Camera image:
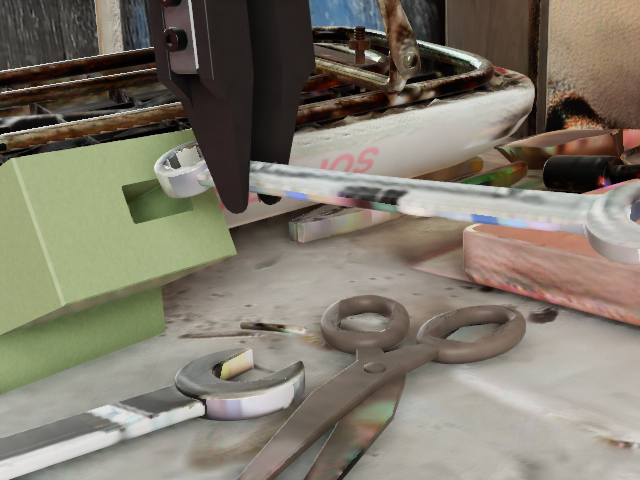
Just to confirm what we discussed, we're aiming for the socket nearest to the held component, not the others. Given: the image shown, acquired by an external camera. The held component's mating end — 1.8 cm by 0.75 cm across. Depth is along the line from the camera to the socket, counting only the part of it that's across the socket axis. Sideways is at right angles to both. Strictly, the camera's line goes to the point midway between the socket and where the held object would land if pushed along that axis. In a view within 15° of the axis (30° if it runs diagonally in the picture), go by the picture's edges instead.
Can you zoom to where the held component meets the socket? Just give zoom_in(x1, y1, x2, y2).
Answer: zoom_in(110, 0, 420, 310)
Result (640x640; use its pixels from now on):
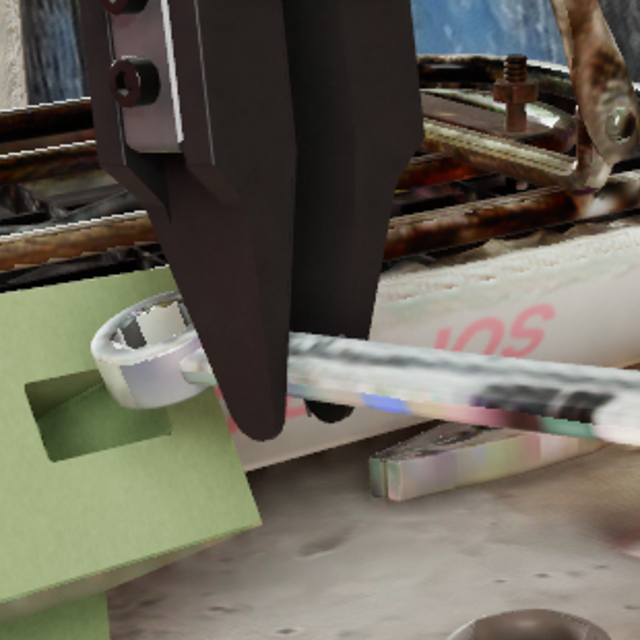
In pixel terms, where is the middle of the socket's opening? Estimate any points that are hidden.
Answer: x=100, y=409
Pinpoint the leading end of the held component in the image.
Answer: x=119, y=342
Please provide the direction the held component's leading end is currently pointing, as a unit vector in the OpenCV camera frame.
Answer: [-0.77, -0.12, 0.63]
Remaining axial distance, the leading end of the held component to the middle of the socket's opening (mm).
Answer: 8 mm
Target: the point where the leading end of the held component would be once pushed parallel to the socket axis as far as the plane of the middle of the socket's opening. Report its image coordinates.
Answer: x=85, y=361
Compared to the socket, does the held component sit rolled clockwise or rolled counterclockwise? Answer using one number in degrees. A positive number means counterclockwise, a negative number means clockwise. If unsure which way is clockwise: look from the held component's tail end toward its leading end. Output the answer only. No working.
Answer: 23.4
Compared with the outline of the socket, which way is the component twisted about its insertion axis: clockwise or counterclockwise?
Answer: It's twisted counterclockwise.
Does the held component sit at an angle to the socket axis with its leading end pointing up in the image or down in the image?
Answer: up
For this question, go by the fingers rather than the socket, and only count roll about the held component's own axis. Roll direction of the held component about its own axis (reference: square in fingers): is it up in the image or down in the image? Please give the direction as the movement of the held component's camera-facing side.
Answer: down
